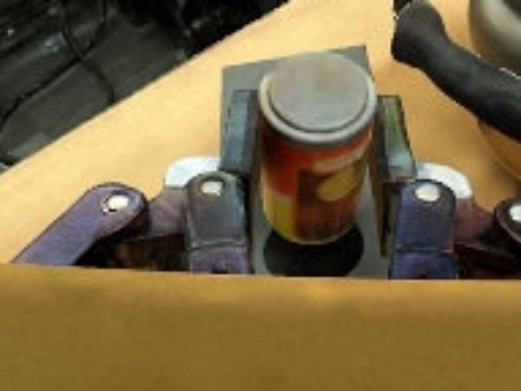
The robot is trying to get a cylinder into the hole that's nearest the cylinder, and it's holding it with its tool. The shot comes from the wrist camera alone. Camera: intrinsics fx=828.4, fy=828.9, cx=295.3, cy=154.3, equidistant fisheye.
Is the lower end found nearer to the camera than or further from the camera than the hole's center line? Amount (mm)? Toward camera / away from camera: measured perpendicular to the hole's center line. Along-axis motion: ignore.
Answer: Further, 13 mm
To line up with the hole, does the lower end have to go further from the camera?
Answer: No
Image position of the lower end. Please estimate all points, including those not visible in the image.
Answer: (311, 203)
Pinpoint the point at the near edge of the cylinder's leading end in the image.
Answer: (318, 246)
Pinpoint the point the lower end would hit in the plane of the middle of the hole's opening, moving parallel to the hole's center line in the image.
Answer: (313, 212)
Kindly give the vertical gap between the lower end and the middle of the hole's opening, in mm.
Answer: 4 mm
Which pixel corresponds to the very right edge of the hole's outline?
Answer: (363, 237)
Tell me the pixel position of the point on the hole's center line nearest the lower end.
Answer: (311, 238)
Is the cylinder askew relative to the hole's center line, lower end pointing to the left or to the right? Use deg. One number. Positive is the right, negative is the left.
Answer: -7
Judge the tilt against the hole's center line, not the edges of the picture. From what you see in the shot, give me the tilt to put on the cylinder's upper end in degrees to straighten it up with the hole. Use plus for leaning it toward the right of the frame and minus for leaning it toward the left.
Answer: -7°
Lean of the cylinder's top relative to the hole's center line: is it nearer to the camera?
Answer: Yes
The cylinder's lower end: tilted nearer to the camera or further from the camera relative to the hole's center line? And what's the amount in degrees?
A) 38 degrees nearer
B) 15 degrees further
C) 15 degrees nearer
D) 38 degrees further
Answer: B
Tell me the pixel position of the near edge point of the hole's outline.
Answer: (320, 286)
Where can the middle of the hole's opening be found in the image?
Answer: (313, 247)
